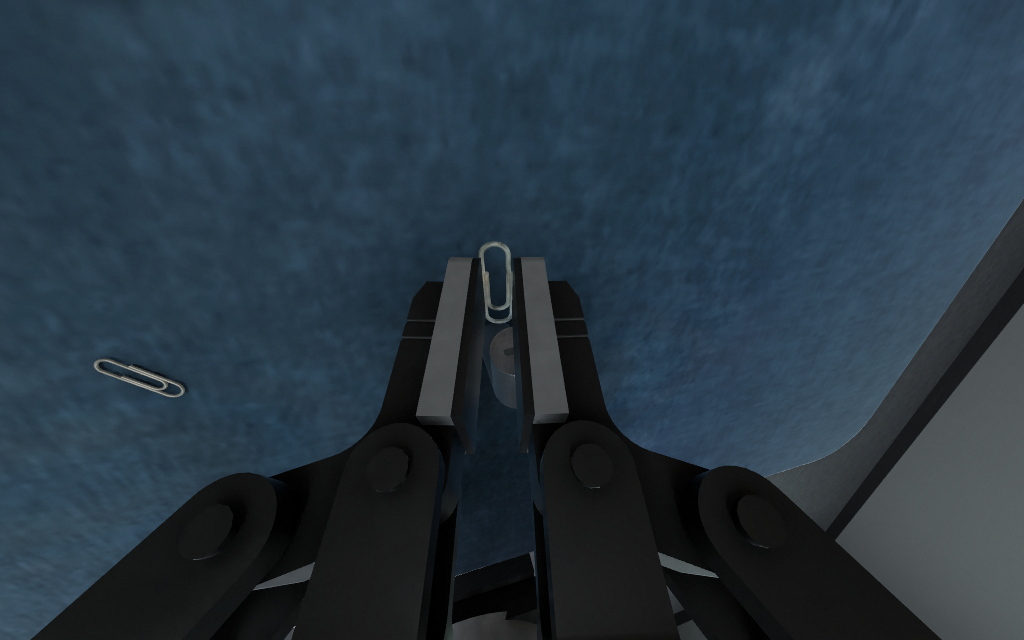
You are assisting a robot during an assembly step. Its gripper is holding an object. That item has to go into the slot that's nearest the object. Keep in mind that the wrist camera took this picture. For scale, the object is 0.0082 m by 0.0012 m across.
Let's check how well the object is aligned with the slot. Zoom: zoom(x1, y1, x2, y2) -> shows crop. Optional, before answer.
zoom(430, 210, 600, 380)
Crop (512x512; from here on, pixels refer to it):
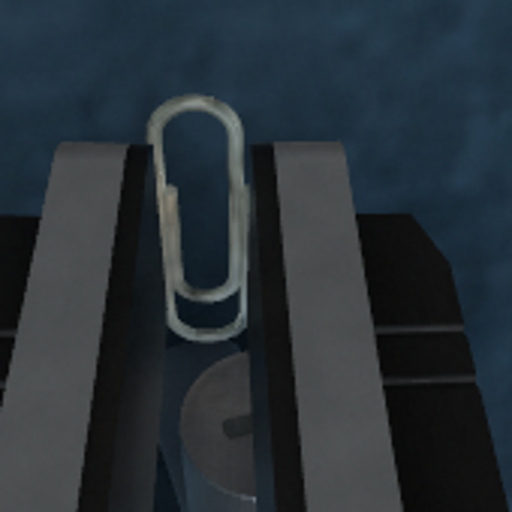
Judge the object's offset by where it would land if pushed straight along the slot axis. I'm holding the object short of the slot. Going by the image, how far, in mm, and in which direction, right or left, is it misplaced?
5.7 mm, left
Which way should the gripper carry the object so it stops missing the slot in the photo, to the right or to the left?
It should carry it to the right.
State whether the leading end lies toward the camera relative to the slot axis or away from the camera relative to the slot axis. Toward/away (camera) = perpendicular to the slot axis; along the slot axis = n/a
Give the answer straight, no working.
away
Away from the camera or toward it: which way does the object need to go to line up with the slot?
toward
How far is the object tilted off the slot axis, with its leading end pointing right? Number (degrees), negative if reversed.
-1
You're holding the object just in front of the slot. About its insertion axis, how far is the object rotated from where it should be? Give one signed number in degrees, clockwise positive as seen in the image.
+15°
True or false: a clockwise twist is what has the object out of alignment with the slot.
True
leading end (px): (208, 339)
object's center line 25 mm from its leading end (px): (201, 135)
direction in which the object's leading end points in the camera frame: [-0.01, 0.61, 0.79]
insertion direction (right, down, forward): [0.00, 0.60, 0.80]
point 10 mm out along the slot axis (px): (268, 365)
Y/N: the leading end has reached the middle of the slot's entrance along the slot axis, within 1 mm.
no
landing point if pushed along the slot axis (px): (212, 404)
